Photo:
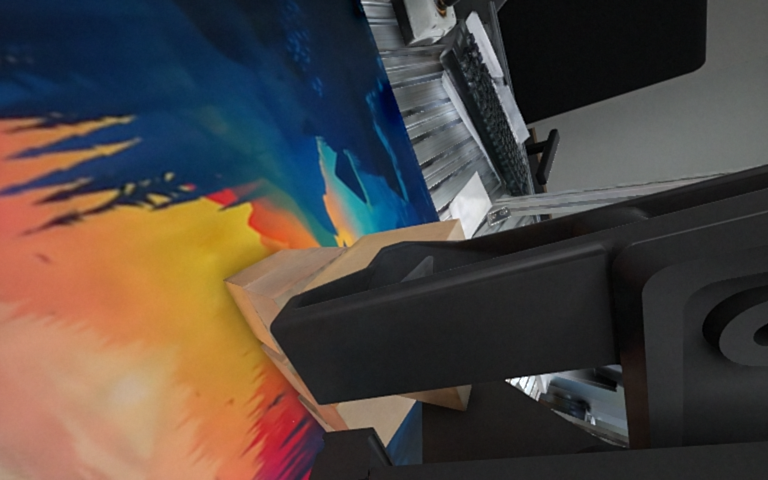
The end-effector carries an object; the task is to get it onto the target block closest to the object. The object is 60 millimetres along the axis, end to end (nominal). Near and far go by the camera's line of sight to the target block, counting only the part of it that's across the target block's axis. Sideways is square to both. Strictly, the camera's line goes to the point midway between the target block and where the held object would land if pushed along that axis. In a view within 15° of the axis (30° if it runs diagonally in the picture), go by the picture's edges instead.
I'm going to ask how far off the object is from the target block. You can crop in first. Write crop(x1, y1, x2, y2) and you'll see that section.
crop(210, 190, 470, 450)
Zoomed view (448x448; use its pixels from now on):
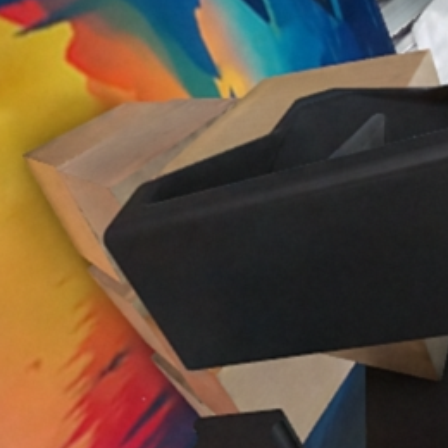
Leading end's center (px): [253, 196]
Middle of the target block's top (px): [221, 208]
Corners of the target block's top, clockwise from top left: [108, 189], [243, 96], [302, 223], [195, 333]
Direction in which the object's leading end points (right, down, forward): [-0.82, 0.13, 0.56]
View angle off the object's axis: 49 degrees
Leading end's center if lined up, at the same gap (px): [258, 220]
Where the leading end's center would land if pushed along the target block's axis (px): [216, 187]
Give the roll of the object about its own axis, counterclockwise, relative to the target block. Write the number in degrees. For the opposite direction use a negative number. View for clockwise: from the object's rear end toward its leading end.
1
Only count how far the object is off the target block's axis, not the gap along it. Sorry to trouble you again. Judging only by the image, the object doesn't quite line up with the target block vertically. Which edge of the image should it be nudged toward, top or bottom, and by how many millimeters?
Bottom, 7 mm
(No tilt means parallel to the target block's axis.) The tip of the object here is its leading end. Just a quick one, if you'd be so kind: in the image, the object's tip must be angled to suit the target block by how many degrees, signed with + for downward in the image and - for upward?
-10°
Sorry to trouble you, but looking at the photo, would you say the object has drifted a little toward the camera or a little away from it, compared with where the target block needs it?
toward
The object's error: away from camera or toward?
Toward the camera.
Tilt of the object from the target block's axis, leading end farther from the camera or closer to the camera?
Closer
